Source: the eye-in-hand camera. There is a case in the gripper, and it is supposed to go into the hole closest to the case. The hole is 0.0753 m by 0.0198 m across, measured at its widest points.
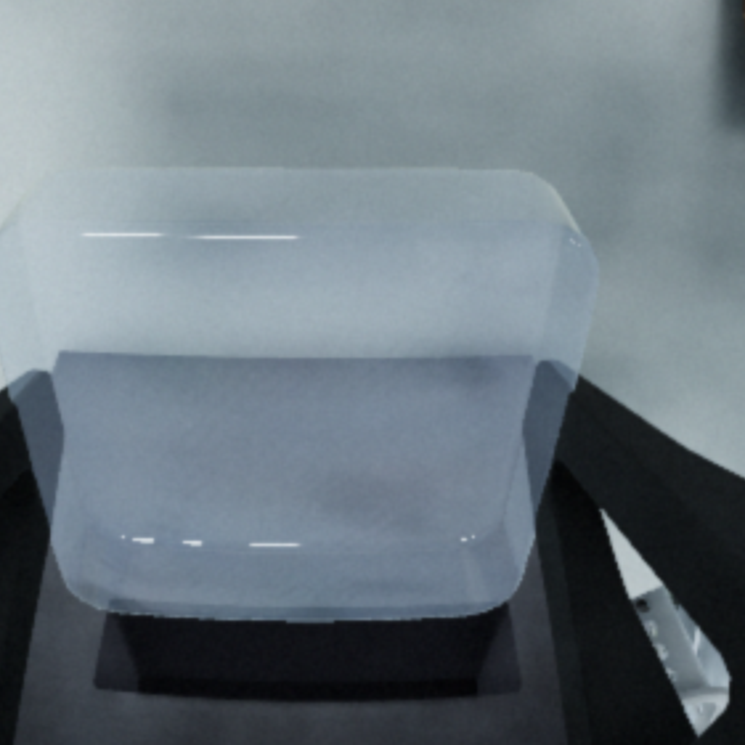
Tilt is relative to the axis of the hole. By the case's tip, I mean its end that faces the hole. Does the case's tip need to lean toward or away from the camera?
It needs to lean away from the camera.
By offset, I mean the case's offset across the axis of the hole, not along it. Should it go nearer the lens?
Yes
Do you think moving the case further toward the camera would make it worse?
No
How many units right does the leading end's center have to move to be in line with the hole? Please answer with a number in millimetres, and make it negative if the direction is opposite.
3
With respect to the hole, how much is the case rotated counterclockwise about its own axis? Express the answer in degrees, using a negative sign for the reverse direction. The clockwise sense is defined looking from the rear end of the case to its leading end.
1
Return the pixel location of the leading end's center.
[291, 584]
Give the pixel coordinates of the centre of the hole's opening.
[308, 653]
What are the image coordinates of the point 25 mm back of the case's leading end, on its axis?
[290, 484]
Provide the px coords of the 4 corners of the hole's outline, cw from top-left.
[109, 597], [508, 600], [523, 692], [92, 688]
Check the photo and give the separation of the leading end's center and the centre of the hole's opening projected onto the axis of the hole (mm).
16
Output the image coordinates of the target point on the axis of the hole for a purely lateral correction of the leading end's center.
[308, 612]
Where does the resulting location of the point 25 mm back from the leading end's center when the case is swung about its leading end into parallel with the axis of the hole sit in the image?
[289, 498]
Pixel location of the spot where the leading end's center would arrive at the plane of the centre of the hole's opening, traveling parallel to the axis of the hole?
[292, 626]
